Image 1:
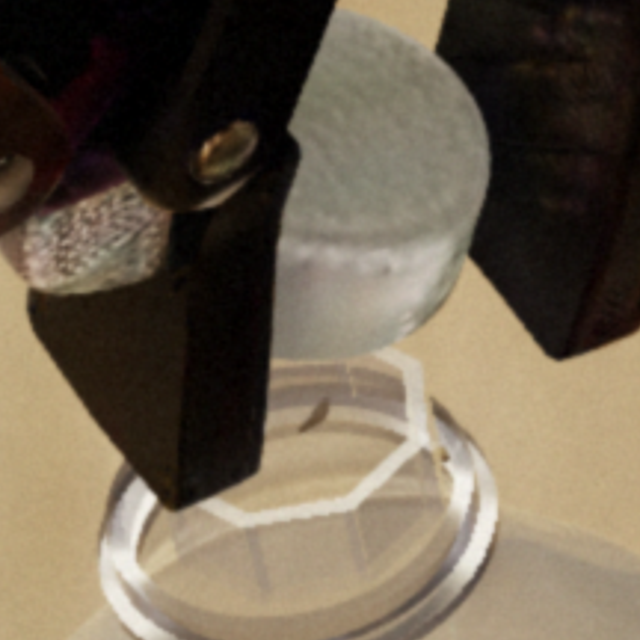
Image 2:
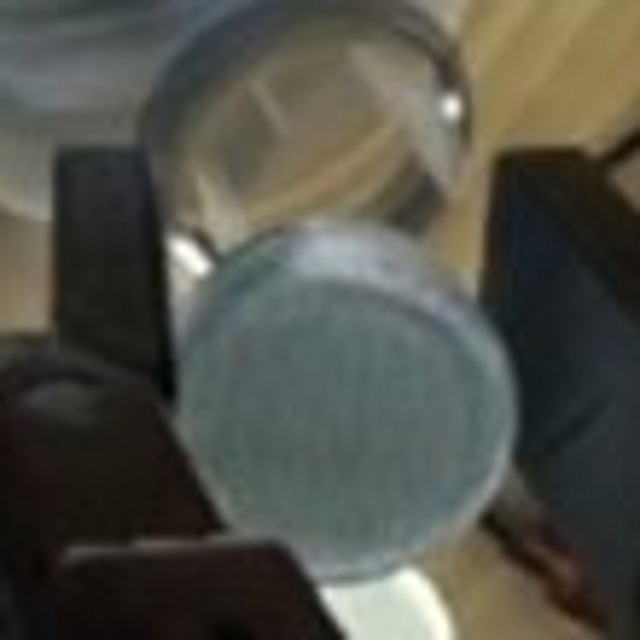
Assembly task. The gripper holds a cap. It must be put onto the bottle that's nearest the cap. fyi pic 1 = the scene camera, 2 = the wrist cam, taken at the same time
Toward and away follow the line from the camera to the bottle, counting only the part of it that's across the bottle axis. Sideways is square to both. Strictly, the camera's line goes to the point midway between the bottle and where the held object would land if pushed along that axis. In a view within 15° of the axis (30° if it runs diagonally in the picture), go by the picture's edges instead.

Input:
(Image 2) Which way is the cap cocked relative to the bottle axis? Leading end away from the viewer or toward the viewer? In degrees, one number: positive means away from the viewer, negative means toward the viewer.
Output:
18
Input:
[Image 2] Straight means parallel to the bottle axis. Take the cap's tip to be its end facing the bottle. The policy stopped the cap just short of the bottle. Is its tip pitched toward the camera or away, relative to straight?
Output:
Its tip is pitched away from the camera.
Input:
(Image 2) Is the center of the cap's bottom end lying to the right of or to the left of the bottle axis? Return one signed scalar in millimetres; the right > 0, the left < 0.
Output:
-8.2
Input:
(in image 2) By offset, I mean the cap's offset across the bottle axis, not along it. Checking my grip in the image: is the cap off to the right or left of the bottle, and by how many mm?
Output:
Left, 8.2 mm
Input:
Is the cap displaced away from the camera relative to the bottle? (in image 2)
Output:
Yes
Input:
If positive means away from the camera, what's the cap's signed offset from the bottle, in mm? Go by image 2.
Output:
+2.1 mm
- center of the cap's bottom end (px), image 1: (286, 223)
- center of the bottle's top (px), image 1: (289, 423)
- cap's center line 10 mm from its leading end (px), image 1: (303, 132)
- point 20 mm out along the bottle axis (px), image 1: (239, 224)
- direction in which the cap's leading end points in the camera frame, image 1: [-0.09, 0.62, 0.78]
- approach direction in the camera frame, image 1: [0.20, 0.70, 0.69]
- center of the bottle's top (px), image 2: (350, 210)
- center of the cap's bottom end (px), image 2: (322, 376)
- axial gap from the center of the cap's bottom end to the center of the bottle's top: 11.9 mm
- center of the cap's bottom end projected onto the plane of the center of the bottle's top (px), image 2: (270, 279)
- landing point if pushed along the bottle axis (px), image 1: (315, 340)
